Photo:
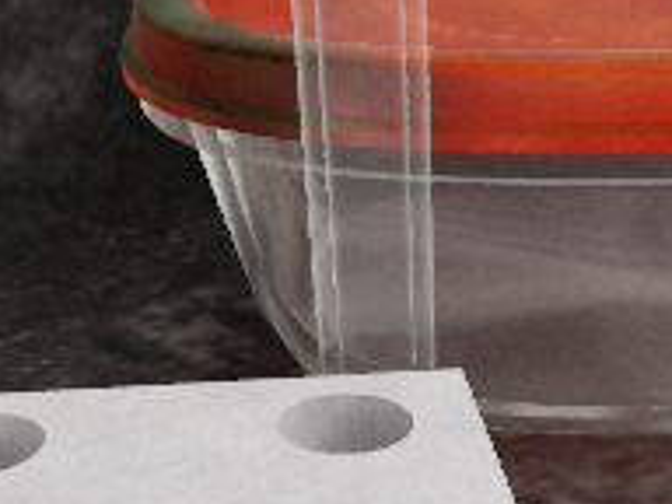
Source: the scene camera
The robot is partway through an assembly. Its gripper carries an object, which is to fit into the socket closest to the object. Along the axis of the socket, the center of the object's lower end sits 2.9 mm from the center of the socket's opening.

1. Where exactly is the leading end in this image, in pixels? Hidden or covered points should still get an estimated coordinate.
[377, 359]

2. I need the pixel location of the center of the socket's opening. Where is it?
[345, 422]

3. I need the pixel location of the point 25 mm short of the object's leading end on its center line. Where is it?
[362, 72]

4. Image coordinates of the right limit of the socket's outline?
[414, 421]

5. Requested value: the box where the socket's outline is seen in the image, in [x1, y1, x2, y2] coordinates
[277, 393, 413, 454]

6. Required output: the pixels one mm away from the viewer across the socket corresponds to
5.4

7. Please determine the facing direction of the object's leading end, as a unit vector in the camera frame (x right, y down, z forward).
[0.06, 0.85, 0.53]

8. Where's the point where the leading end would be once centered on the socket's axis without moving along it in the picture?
[344, 391]

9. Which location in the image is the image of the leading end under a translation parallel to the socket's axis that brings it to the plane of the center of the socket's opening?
[378, 390]

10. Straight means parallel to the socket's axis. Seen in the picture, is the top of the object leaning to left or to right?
left

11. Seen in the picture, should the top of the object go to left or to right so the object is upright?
right

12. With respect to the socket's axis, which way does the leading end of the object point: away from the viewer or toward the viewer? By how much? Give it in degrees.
Away, 5 degrees

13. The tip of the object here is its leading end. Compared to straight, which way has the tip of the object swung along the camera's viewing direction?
Away from the camera

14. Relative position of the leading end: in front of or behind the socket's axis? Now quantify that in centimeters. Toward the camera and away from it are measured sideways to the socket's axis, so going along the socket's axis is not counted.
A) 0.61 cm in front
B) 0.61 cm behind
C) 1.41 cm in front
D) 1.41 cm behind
B
